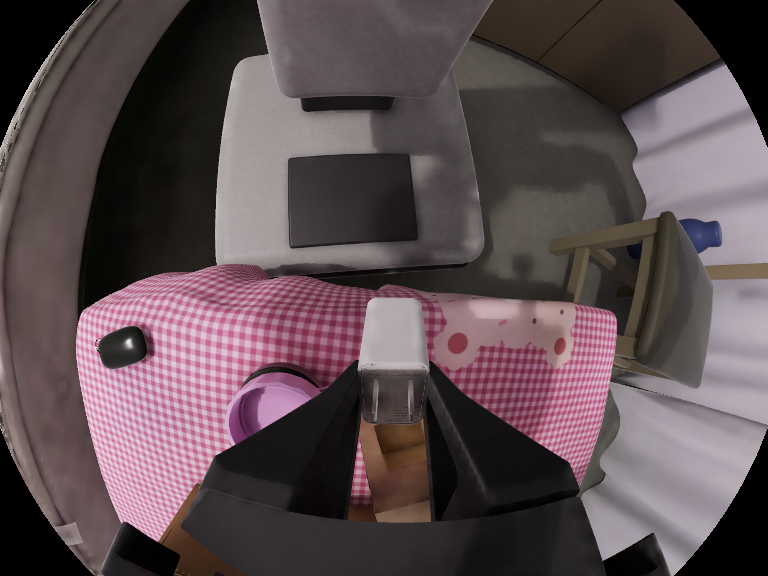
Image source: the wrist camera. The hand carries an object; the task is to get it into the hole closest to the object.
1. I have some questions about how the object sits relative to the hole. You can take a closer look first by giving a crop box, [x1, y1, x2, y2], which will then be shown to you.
[290, 280, 540, 530]
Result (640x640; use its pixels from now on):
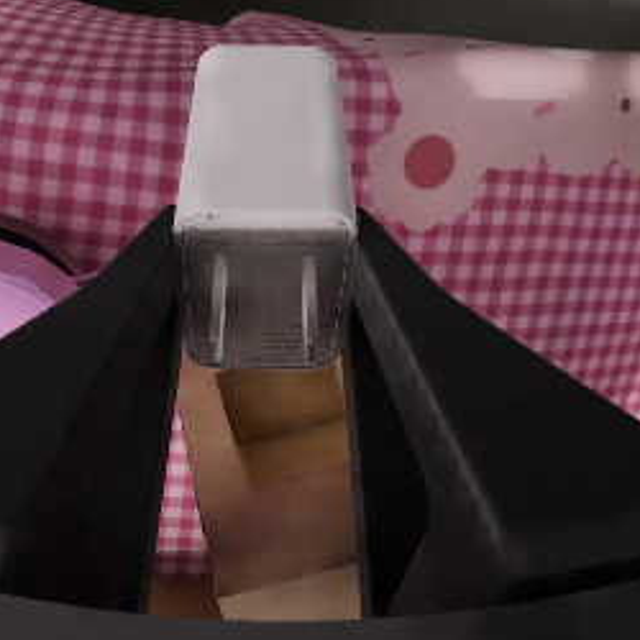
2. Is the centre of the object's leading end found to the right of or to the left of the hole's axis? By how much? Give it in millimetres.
2 mm left
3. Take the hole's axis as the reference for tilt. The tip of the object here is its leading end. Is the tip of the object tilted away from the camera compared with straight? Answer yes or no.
yes
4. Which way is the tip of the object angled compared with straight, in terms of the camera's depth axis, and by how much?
Away from the camera, 28.6°
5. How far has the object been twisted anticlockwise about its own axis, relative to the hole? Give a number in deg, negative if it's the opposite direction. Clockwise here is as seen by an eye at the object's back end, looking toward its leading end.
-14.6
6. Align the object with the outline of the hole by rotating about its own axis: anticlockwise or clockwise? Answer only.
Anticlockwise
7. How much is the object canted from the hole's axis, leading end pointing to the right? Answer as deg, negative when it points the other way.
-8.1
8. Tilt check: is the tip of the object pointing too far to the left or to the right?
left
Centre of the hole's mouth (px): [296, 405]
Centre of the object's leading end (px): [263, 277]
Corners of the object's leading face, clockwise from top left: [211, 199], [317, 200], [327, 370], [195, 368]
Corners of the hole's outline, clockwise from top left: [212, 371], [331, 341], [403, 442], [248, 487]
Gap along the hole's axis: 31 mm
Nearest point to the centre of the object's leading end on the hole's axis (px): [271, 277]
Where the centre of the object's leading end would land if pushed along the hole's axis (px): [288, 405]
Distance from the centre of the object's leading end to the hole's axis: 2 mm
